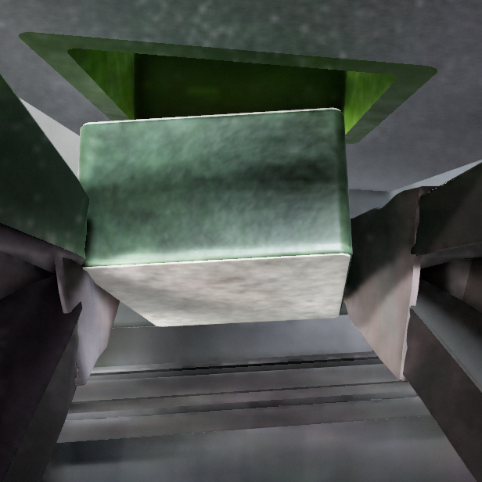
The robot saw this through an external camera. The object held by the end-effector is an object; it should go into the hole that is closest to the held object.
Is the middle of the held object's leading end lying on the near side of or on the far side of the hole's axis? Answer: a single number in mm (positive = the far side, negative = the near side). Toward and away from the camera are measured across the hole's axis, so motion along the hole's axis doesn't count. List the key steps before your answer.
Leading end at (231, 177), hole at (239, 105)
Gap along the axis ≈ 9.1 mm
Pushed straight in, it lands at (232, 121)
Its miss has a component of 16.0 px to the far side
Scale that way ≈ 1.51 px/mm
Offset = 16.0 / 1.51 = 10.6 mm
Final answer: 10.6
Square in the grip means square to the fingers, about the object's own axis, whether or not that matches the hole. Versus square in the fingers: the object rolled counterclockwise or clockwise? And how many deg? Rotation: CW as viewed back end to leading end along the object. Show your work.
Across its leading end, its midline runs from (125, 183) to (338, 171)
Square in the fingers, that would run from (118, 171) to (334, 183)
So it's rolled about 14° counterclockwise
Final answer: counterclockwise, 14°
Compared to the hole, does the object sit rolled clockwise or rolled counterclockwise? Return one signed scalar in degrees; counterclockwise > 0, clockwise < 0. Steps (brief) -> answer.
Across its leading end, its midline runs from (125, 183) to (338, 171)
Matched to the hole, that would run from (120, 177) to (337, 178)
So it's rolled about 7° counterclockwise
Final answer: 7
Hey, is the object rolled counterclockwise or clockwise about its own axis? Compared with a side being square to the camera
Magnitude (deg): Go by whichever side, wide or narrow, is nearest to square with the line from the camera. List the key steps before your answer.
Across its leading end, its midline runs from (125, 183) to (338, 171)
Square to the camera, that would run from (120, 176) to (336, 179)
So it's rolled about 8° counterclockwise
Final answer: counterclockwise, 8°
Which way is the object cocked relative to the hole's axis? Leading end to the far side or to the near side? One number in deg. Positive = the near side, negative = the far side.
-21
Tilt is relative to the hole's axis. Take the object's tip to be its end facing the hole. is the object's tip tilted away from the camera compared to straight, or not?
yes
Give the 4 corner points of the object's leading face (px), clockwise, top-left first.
(75, 118), (344, 102), (334, 216), (157, 226)
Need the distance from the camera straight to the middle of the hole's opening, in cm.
8.5 cm
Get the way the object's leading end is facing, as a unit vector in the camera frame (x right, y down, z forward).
[-0.04, -0.98, 0.19]
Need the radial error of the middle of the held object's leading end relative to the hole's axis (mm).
10.7 mm
